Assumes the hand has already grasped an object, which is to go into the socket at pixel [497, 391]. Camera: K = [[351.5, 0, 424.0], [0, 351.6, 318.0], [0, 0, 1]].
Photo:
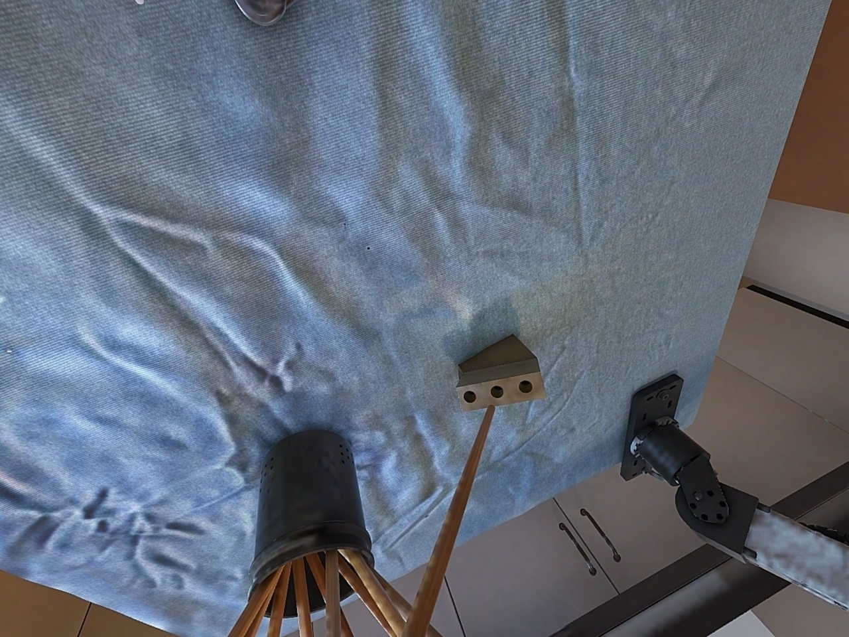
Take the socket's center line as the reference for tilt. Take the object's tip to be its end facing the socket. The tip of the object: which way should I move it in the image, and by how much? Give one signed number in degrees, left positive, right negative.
5°
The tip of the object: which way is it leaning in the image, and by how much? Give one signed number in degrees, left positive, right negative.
-5°
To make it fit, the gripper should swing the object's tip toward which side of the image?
Left
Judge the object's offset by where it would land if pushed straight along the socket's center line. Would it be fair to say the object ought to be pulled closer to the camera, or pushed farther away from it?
pulled
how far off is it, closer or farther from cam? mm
farther, 8.2 mm
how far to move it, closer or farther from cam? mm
closer, 8.2 mm
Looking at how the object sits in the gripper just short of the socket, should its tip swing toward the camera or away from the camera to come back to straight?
Its tip should swing 7° away from the camera.
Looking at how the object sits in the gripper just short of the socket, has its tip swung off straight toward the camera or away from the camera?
Its tip has swung 7° toward the camera.
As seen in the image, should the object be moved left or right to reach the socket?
Right
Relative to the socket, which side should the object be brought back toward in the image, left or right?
Right
